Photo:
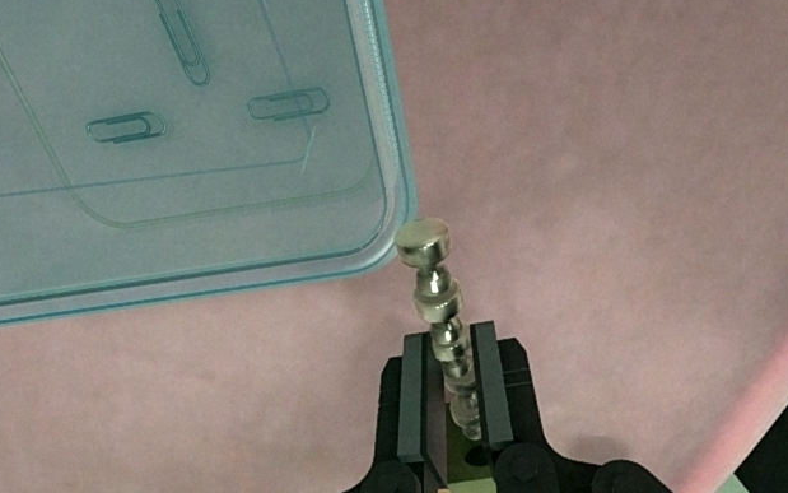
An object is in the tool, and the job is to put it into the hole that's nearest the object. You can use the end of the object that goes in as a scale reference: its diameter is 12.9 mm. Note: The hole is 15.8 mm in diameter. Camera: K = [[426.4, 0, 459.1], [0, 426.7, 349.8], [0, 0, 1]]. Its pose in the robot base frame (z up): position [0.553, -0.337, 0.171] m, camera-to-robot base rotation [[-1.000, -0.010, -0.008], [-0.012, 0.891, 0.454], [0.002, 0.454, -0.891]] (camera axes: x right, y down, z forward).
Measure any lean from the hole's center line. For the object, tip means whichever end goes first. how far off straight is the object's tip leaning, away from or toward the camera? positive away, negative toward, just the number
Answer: -14°
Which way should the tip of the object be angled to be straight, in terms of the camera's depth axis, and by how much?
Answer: Away from the camera, 14°
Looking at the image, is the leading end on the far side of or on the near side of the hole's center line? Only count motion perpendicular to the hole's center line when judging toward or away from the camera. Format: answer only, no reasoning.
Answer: far side
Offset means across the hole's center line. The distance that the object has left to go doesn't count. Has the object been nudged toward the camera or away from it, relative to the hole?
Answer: Away from it
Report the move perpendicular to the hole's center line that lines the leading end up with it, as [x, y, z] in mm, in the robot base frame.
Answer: [-0.5, 1.9, 3.1]
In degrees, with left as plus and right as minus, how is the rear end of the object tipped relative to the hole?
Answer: +2°
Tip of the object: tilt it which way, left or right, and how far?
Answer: 2° to the left
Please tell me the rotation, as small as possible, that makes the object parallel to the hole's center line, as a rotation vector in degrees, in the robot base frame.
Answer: [-13, -4, -3]
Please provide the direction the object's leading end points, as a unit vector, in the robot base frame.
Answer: [-0.20, 0.93, -0.32]
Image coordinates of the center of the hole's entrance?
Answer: (479, 445)
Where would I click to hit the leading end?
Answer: (476, 430)
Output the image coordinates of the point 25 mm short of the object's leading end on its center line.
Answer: (464, 387)
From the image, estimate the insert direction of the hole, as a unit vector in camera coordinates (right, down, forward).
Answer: [0.11, 0.51, 0.85]
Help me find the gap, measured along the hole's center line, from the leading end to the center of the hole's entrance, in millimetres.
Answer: 5.2
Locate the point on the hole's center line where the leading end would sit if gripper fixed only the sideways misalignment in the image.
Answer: (478, 440)
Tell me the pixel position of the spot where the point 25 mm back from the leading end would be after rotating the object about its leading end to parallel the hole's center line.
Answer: (470, 402)
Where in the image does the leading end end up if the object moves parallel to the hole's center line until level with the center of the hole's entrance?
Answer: (477, 435)
